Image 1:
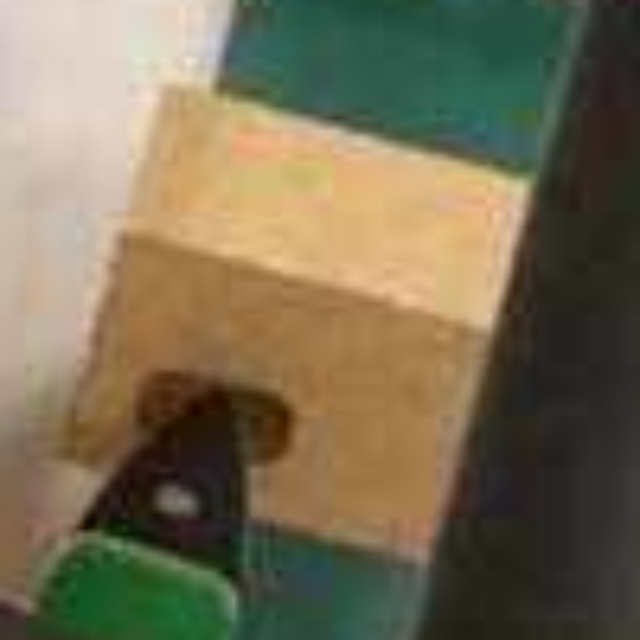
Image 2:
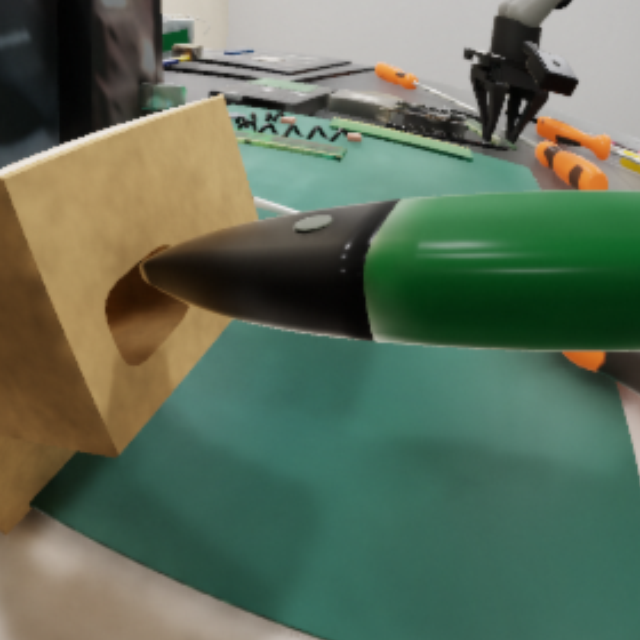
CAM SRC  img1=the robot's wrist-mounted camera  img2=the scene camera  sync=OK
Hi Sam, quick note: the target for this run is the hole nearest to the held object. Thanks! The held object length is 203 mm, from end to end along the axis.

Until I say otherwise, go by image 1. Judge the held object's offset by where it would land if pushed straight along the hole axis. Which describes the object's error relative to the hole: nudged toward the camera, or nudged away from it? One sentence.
It's nudged toward the camera.

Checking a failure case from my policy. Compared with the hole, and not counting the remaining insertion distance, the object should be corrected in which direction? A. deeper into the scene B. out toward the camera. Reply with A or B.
A

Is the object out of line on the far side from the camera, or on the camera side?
On the camera side, 5.6 mm.

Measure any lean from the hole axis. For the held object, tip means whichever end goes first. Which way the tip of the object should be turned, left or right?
It should be turned to the left.

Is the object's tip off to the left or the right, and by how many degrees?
The right, 7°
